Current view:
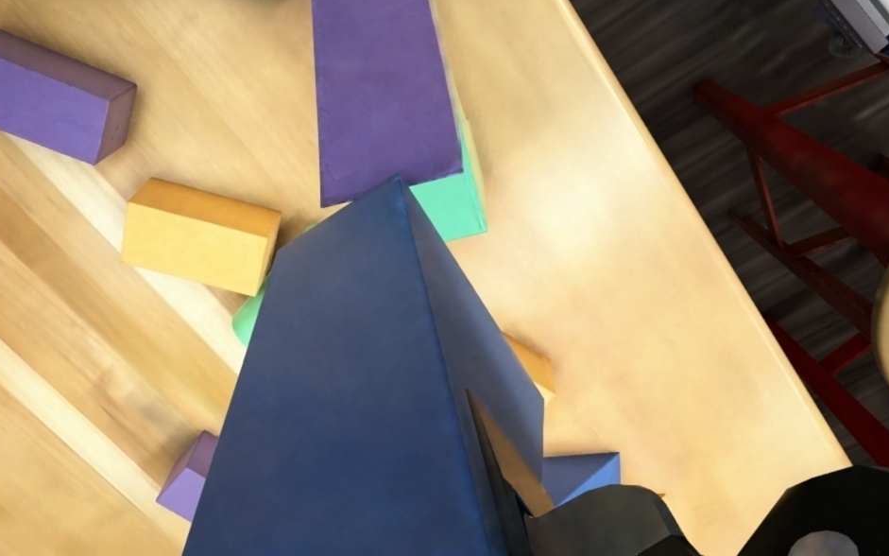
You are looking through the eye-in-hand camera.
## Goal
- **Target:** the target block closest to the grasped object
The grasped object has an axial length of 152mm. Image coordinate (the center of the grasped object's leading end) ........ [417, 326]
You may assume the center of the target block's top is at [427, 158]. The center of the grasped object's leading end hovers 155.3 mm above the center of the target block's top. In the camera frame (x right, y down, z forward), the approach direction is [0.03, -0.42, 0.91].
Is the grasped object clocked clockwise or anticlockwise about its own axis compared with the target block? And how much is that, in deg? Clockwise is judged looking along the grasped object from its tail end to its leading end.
anticlockwise, 16.3°

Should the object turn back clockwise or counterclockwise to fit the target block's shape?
clockwise

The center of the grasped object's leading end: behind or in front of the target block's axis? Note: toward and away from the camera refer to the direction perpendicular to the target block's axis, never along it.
in front

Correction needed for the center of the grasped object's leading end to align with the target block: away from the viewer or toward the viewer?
away

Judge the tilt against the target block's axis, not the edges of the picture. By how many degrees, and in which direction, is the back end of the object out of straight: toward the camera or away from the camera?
7.9°, toward the camera

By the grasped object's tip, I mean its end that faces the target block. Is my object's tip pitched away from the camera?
Yes.

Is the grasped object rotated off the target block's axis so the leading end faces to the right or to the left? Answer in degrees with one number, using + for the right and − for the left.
-5.2

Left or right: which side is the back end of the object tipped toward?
Right

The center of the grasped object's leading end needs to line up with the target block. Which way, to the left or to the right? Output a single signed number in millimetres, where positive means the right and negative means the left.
-2

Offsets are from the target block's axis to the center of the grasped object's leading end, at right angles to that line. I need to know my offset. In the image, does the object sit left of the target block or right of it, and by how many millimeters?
Right of it, 2 mm
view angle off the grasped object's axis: 23.4°
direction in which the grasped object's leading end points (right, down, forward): [-0.07, -0.30, 0.95]
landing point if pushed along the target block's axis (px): [432, 148]
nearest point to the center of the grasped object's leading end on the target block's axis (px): [409, 341]
